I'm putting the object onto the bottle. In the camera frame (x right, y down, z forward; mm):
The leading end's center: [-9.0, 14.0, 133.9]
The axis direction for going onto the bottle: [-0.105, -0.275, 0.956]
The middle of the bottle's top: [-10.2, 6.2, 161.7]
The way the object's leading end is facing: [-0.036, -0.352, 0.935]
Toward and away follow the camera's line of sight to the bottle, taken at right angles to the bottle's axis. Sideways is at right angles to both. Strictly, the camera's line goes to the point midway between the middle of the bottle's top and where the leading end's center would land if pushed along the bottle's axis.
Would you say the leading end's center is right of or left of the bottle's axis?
Left
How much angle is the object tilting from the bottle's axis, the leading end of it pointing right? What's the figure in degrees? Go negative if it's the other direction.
4
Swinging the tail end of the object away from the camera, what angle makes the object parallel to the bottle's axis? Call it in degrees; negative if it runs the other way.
-4
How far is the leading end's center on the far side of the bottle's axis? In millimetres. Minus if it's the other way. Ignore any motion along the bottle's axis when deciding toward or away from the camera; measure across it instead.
0
